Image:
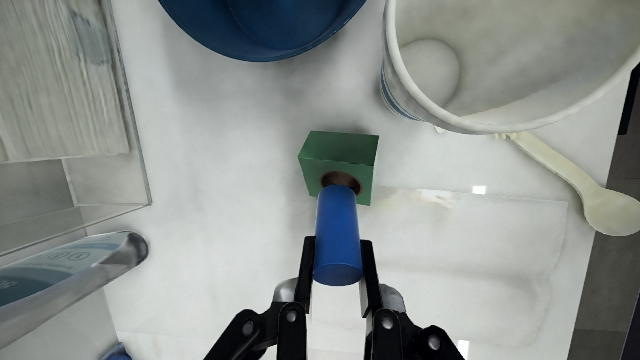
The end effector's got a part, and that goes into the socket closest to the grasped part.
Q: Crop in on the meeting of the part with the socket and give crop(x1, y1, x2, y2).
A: crop(260, 140, 420, 300)
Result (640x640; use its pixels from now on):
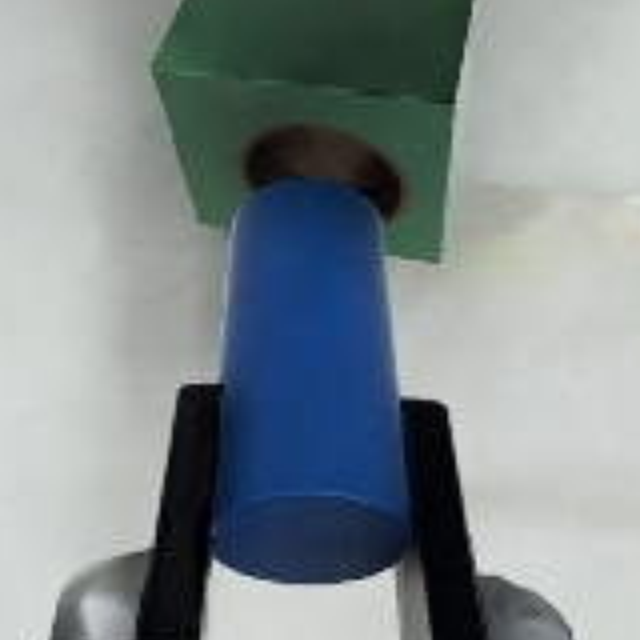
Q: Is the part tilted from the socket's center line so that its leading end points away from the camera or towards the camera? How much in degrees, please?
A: away, 12°
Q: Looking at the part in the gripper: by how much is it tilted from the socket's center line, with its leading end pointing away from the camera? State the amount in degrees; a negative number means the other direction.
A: 12
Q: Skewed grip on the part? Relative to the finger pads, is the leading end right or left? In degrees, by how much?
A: 0°
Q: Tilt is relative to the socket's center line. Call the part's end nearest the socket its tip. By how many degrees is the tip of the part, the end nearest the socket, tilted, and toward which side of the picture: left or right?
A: 12° to the left
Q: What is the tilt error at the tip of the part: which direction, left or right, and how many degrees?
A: Left, 12°
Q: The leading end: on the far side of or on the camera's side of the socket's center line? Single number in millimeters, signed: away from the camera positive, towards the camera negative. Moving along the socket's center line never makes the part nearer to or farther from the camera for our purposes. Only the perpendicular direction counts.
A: -3.6
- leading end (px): [306, 231]
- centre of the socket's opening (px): [321, 183]
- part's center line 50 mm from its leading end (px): [308, 473]
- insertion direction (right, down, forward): [0.28, -0.76, 0.59]
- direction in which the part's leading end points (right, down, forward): [0.05, -0.66, 0.75]
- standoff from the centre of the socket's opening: 15.0 mm
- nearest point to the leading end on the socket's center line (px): [304, 241]
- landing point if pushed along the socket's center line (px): [323, 172]
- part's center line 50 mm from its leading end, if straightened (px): [232, 484]
